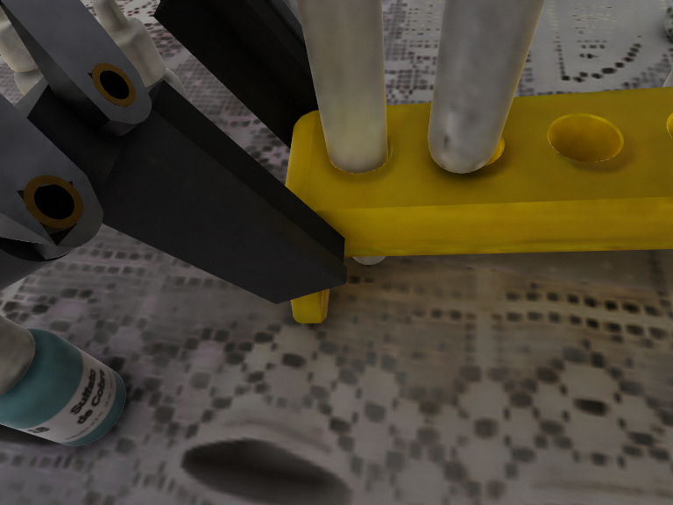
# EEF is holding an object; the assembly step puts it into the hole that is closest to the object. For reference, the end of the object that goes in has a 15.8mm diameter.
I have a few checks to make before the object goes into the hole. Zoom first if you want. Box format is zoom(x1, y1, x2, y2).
zoom(300, 0, 630, 330)
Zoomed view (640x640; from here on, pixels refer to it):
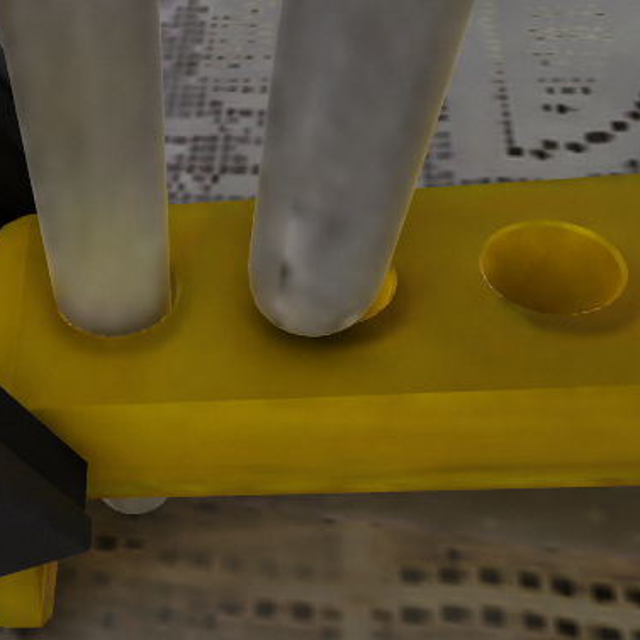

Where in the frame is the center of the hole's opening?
[327, 277]

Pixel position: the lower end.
[307, 303]

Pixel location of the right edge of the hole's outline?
[393, 283]

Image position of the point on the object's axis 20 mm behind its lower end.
[338, 166]

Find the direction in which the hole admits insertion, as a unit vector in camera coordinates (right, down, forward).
[0.12, 0.55, 0.82]

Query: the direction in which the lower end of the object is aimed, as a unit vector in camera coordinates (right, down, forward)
[0.07, 0.54, 0.84]

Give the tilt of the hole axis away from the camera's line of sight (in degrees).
47

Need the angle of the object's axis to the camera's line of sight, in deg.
45

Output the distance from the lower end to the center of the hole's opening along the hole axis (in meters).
0.0013

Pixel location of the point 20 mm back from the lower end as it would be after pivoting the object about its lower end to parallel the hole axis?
[328, 164]

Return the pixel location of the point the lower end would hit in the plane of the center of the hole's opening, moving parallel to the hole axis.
[306, 311]

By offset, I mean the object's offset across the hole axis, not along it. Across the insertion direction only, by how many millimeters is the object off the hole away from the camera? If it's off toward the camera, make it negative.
-6.3 mm

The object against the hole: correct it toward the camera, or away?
away

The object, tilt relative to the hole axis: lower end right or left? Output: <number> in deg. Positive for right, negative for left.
-3

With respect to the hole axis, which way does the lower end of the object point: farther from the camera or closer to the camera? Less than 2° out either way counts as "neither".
neither
